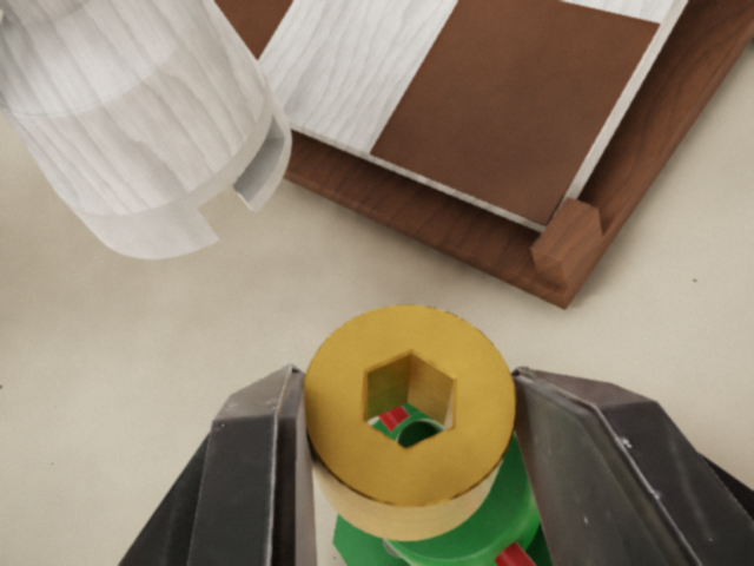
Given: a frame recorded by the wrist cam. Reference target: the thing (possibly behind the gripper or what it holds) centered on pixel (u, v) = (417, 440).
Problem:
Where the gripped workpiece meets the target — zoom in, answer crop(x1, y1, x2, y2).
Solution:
crop(320, 286, 600, 566)
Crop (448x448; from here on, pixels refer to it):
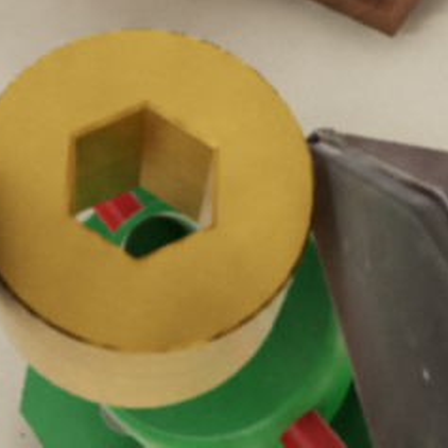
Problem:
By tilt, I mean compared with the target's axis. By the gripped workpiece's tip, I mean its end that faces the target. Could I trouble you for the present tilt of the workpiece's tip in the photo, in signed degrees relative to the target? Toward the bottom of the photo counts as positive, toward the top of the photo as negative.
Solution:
-3°
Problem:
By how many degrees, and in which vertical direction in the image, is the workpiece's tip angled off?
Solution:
3° up
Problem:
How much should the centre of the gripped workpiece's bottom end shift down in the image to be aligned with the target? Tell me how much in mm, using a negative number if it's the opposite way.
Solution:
-2.8
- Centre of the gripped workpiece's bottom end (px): (134, 254)
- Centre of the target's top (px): (155, 246)
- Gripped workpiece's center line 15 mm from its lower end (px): (141, 188)
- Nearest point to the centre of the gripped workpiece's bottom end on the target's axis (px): (138, 223)
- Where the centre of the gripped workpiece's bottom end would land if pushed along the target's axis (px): (152, 276)
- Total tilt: 18°
